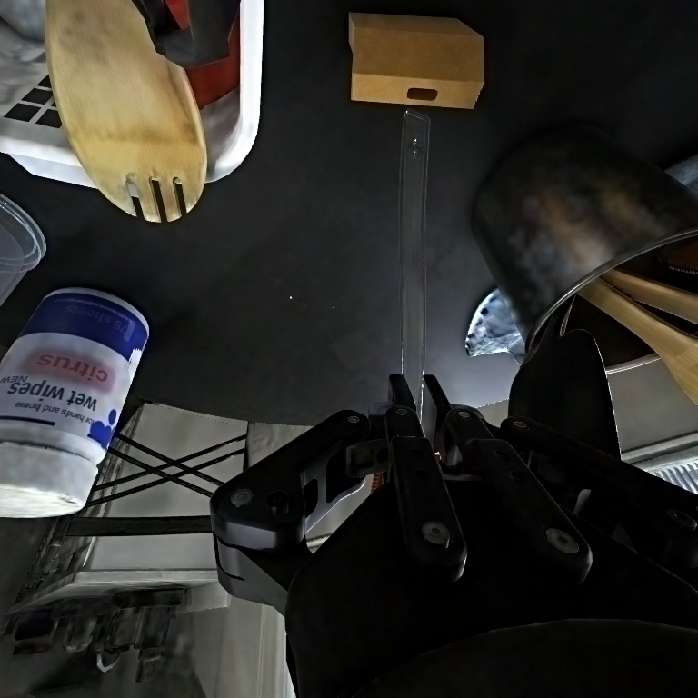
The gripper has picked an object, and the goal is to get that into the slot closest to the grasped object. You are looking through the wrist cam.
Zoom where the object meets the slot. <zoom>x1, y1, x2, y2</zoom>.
<zoom>360, 60, 520, 220</zoom>
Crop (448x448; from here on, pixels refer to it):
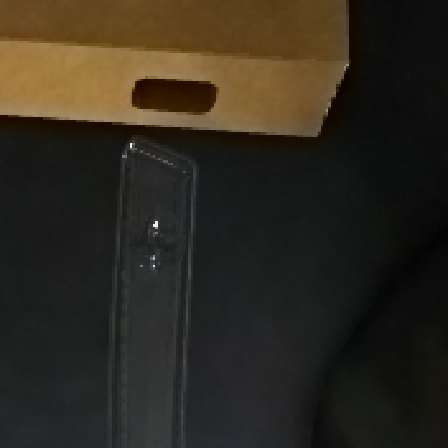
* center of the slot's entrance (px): (174, 96)
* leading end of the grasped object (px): (160, 152)
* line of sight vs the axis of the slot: 41°
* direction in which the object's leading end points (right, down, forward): [0.06, -0.99, 0.12]
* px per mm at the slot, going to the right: 5.2
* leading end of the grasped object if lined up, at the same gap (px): (173, 149)
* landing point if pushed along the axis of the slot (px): (161, 98)

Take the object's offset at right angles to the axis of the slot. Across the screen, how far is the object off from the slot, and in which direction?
2.5 mm to the left

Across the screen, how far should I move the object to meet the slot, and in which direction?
2.5 mm to the right

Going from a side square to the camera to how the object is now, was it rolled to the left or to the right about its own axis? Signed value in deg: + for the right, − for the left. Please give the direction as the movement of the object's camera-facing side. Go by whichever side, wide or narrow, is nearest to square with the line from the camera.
32

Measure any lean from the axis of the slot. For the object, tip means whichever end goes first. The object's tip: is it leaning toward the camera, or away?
toward

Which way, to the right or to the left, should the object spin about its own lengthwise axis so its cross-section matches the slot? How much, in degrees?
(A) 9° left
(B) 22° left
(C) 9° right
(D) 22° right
B

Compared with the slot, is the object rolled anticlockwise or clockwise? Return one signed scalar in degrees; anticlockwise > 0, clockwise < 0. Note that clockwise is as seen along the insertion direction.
-22
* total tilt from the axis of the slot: 5°
